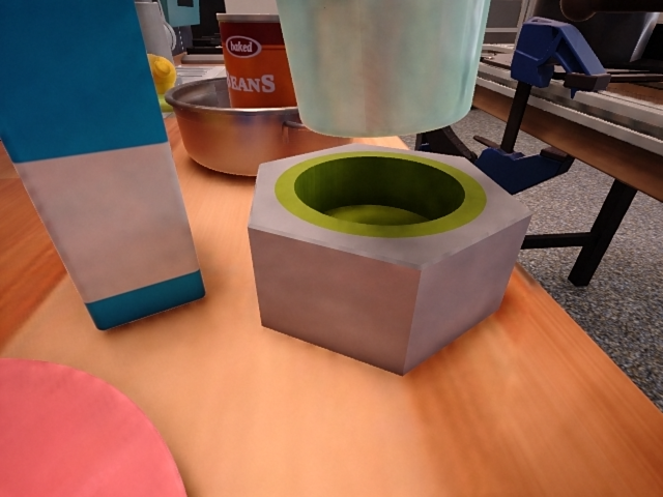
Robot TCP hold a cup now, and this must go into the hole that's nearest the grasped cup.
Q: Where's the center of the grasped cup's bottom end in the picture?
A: (382, 117)
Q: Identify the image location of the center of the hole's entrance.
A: (377, 184)
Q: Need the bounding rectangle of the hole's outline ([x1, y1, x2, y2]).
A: [293, 156, 464, 225]
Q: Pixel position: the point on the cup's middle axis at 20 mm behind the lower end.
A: (381, 13)
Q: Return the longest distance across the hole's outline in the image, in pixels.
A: 171 px
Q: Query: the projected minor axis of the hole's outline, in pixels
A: 68 px
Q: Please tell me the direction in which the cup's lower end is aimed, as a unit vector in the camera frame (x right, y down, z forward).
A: [0.09, 0.85, 0.52]
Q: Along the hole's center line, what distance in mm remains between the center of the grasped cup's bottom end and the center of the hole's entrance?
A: 15.8 mm
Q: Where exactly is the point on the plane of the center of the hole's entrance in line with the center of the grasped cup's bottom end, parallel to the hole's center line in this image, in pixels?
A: (377, 182)
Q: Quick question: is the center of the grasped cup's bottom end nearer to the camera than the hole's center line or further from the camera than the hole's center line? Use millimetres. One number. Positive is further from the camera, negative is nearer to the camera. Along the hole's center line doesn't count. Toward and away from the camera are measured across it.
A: 0.8
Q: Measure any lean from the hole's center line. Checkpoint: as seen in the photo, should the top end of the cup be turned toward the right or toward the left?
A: right
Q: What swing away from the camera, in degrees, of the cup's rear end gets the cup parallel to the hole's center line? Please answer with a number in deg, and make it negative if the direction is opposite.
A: -1
